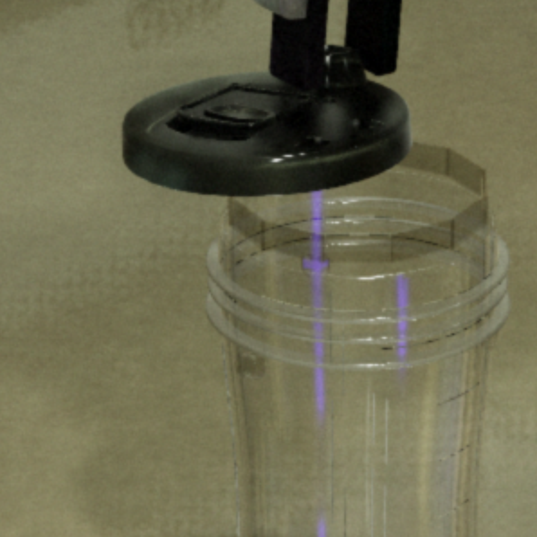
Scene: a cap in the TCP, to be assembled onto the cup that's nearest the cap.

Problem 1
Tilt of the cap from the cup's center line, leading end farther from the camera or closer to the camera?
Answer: Closer
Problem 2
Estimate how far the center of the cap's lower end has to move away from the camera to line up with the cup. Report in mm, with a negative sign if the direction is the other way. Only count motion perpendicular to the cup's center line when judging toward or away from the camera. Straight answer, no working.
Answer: -6.9
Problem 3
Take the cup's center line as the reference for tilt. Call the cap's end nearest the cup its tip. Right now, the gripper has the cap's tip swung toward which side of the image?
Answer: Right
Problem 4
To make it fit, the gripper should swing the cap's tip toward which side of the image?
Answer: Left
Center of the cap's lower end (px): (267, 149)
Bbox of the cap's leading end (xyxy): [123, 104, 411, 197]
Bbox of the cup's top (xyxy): [227, 135, 488, 235]
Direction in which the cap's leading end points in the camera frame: [0.06, 0.93, 0.37]
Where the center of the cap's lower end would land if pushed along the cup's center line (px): (267, 176)
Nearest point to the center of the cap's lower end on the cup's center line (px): (357, 156)
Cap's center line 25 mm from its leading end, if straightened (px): (266, 79)
